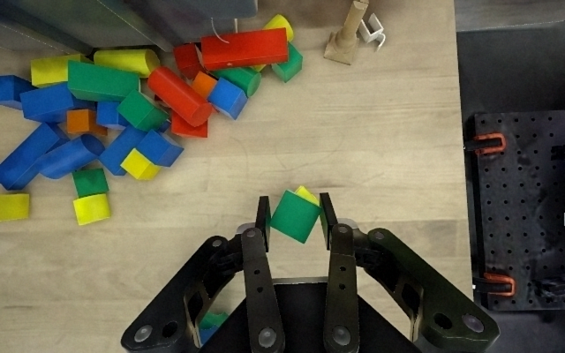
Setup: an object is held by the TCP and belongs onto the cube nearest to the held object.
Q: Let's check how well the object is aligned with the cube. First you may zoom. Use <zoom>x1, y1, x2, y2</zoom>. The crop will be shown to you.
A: <zoom>240, 150, 360, 270</zoom>
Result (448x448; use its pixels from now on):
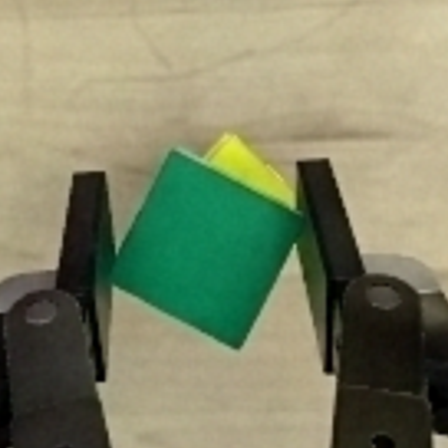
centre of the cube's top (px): (237, 217)
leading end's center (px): (203, 230)
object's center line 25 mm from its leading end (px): (205, 246)
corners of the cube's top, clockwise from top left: (232, 132), (323, 216), (243, 303), (152, 218)
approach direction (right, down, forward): [0.04, 0.04, 1.00]
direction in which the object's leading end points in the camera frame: [0.04, 0.04, 1.00]

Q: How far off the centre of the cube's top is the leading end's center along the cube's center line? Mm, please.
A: Can't tell exactly when looking along the axis: about 5 to 26 mm. A side view would help.
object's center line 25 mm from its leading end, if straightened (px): (206, 246)
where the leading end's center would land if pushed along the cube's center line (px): (202, 224)

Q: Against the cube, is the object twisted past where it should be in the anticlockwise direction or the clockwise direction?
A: anticlockwise

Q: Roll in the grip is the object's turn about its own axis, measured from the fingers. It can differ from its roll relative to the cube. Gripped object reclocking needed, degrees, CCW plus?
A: +30°

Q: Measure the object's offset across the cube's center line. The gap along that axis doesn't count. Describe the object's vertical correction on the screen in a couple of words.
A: Move it up

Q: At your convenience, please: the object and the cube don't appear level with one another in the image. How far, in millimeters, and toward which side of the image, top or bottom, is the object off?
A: Toward the bottom, 1.6 mm

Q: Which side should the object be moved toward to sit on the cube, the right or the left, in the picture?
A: right

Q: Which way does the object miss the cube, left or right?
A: left

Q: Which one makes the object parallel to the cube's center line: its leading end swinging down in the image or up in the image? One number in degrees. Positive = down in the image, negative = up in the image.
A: 0

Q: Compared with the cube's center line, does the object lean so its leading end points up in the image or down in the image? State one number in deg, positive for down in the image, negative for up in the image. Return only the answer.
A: 0
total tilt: 0°
